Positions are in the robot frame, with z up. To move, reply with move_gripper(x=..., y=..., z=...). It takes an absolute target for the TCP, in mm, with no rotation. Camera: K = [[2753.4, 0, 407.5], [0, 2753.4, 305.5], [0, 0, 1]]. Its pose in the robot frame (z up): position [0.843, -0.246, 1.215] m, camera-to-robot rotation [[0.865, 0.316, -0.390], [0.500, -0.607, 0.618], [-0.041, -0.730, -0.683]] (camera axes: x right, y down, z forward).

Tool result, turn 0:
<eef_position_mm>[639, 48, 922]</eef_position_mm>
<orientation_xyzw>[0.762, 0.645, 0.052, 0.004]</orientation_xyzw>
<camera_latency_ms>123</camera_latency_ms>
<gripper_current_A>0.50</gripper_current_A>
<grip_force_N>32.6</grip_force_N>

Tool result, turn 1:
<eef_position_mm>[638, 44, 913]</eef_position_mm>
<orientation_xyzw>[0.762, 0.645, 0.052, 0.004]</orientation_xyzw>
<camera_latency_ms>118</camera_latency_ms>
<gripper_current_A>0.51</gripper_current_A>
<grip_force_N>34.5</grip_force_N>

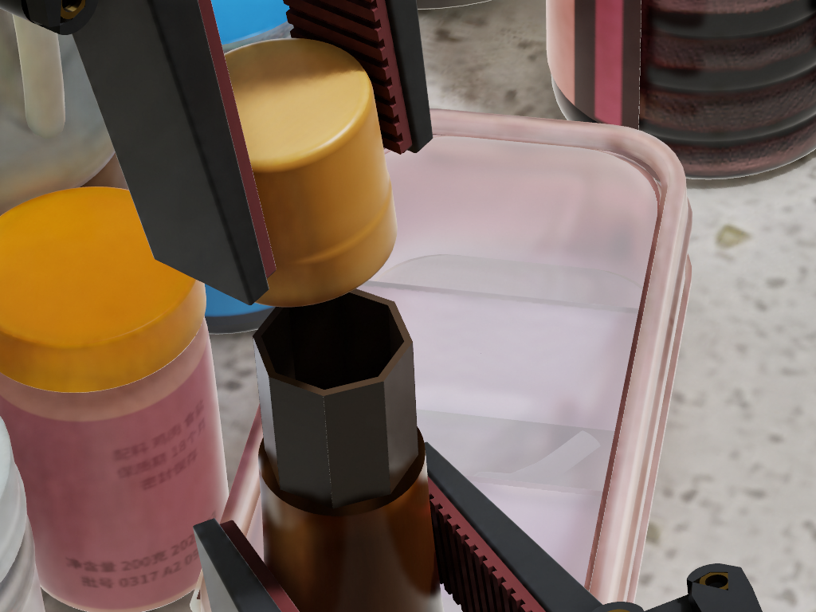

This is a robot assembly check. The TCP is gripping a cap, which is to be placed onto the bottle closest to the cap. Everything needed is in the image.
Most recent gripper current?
0.51 A

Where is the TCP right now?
[638, 44, 913]
